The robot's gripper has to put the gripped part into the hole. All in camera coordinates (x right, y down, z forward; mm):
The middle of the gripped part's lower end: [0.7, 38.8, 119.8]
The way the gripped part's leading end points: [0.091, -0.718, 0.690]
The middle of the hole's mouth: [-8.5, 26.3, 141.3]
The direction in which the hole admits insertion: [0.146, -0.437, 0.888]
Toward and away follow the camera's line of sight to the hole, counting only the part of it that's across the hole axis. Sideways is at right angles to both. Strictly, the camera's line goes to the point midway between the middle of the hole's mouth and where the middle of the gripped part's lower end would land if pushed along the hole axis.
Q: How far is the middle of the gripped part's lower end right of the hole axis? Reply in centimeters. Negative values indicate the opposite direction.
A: 1.28
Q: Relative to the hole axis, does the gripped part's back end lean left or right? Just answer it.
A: Right
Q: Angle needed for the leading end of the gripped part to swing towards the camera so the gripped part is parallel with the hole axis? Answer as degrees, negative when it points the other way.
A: -19
